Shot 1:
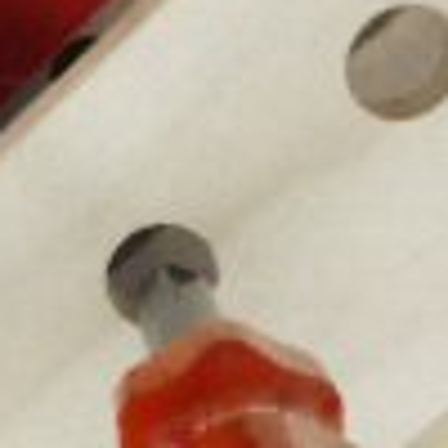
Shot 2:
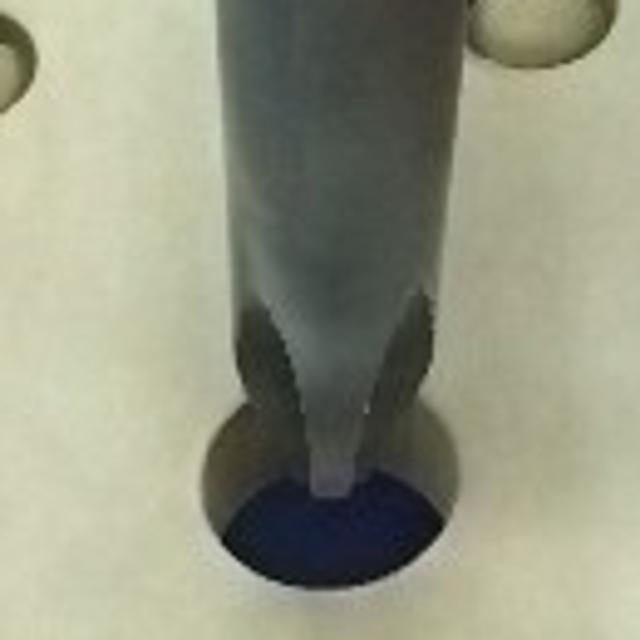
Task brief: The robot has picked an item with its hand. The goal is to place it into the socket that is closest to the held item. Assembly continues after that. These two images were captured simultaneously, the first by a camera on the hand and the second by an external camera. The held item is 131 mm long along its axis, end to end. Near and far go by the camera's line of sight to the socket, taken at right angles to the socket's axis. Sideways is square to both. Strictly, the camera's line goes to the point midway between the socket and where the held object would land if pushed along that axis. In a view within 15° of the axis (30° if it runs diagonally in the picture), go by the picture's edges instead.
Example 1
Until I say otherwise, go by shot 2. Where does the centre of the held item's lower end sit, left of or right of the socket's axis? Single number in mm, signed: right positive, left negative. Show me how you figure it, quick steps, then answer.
Leading end at (330, 470), socket at (329, 477)
Gap along the axis ≈ 1.1 mm
Pushed straight in, it lands at (330, 480)
Its miss has a component of 1.4 px right
Scale that way ≈ 17.44 px/mm
Offset = 1.4 / 17.44 = 0.1 mm
So: 0.1
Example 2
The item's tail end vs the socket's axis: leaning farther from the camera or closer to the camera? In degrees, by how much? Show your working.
If it were straight, the item would be seen about 35° from end-on
It's seen about 33° from end-on
Its tail end leans 35 - 33 = 2° closer to the camera, so its leading end points farther from the camera
So: closer, 2 degrees
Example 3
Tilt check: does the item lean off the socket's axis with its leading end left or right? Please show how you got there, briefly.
Leading end at (330, 470)
30 mm back along its center line: (339, 74)
If it were straight, that would be at (308, 59)
The difference has a component of 30.2 px right
At about 23.7 px/mm, that's 30.2 / 23.7 = 1.3 mm
Its tail end leans asin(1.3 / 30) = 2° that way, so its leading end points left
So: left
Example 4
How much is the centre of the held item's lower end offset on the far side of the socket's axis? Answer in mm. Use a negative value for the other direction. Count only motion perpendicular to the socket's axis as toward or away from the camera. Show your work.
Shot 2: leading end at (330, 470), socket at (329, 477)
Shot 1: leading end at (163, 278), socket at (161, 277)
Let g be the gap along the axis, d the offset away from shot 2's camera, and s the offset to the right in shot 2
s ≈ 0.1 mm
In shot 2 it looks 0.4 mm out along the axis: 0.57 g + 0.82 d = 0.4
In shot 1 it looks 0.2 mm across the axis (right is positive): -0.91 d - 0.41 s = 0.2
Solving: g = 1.1 mm, d = -0.3 mm
So: -0.3
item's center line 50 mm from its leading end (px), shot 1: (216, 419)
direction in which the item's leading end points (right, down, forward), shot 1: [0.01, -0.44, 0.90]
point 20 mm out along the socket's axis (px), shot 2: (316, 235)
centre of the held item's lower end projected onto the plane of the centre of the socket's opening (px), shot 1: (162, 275)
